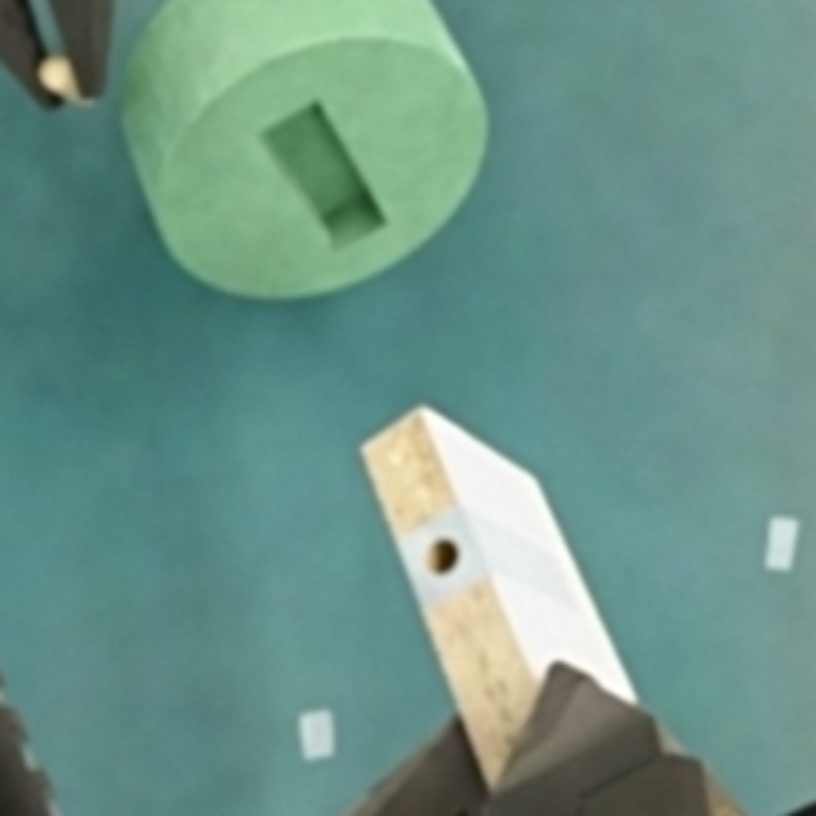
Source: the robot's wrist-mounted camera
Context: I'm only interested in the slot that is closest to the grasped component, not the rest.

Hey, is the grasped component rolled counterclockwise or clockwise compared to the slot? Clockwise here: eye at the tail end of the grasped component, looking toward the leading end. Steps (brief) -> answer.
Across its leading end, its midline runs from x=426, y=483 to x=482, y=447
Matched to the slot, that would run from x=423, y=480 to x=485, y=450
So it's rolled about 14° counterclockwise
So: Counterclockwise

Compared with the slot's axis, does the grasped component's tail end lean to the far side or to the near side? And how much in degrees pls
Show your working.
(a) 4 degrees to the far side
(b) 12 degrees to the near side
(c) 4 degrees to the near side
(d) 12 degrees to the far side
If it were straight, the grasped component would be seen about 65° from end-on
It's seen about 61° from end-on
Its tail end leans 65 - 61 = 4° to the near side, so its leading end points to the far side
So: c

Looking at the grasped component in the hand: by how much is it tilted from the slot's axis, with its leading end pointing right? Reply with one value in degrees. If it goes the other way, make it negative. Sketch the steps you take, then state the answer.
Leading end at x=454, y=465
30 mm back along its center line: x=500, y=574
If it were straight, that would be at x=504, y=576
The difference has a component of 3.0 px left
At about 4.51 px/mm, that's 3.0 / 4.51 = 0.7 mm
Its tail end leans asin(0.7 / 30) = 1° that way, so its leading end points right
So: 1
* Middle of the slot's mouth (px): x=327, y=182
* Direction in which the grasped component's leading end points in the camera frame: [-0.33, -0.82, 0.46]
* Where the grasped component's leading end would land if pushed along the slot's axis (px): x=324, y=179
